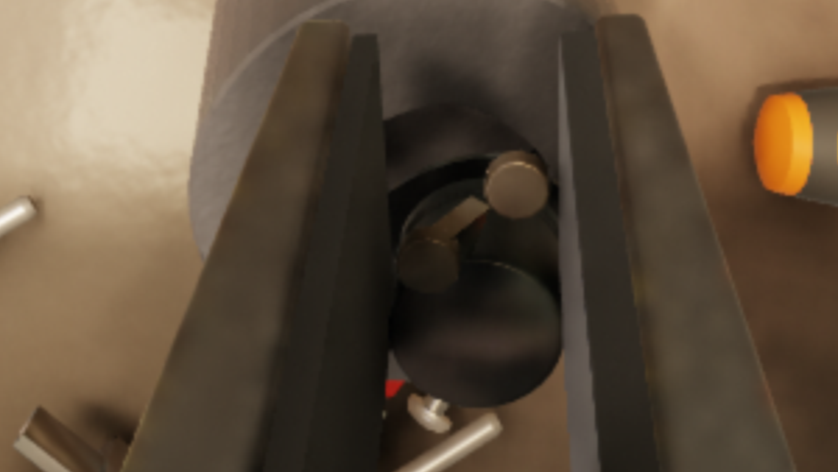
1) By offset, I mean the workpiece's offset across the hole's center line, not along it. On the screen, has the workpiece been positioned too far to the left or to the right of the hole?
It has been positioned too far to the right.

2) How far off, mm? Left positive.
-3.8 mm

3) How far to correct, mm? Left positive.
3.8 mm

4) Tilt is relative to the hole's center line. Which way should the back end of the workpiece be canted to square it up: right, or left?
It should be canted right.

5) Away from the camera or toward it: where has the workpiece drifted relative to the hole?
Toward it

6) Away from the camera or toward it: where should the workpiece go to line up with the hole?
Away from it

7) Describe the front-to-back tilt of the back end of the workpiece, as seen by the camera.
Leaning toward the camera
